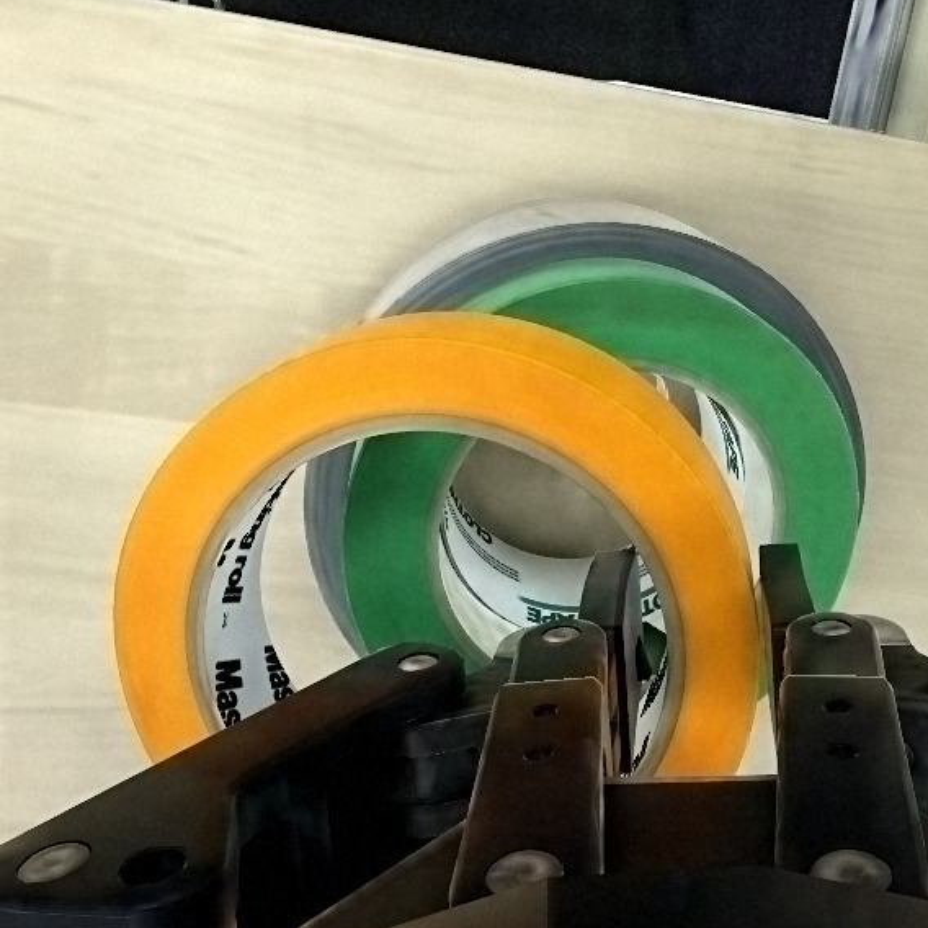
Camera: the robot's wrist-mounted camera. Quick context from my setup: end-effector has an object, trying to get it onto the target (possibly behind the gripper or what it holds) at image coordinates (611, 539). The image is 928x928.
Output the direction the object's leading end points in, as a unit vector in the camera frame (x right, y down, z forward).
[0.06, -0.21, 0.98]

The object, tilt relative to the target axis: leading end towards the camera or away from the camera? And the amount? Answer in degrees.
4.2 degrees away

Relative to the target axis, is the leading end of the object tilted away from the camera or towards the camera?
away

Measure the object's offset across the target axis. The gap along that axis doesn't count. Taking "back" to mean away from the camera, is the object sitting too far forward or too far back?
too far forward

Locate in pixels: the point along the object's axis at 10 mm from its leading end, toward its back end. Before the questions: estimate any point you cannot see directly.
(451, 620)

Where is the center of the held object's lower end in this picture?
(463, 595)

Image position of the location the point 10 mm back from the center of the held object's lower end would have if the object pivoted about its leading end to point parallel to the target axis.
(464, 622)

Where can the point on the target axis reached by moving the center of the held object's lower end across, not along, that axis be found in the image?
(637, 615)

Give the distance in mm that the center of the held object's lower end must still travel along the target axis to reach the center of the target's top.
33.8 mm

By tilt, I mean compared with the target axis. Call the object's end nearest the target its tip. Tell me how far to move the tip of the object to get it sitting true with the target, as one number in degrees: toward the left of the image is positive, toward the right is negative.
12.5°

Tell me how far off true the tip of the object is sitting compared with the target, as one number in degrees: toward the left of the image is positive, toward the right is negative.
-12.5°
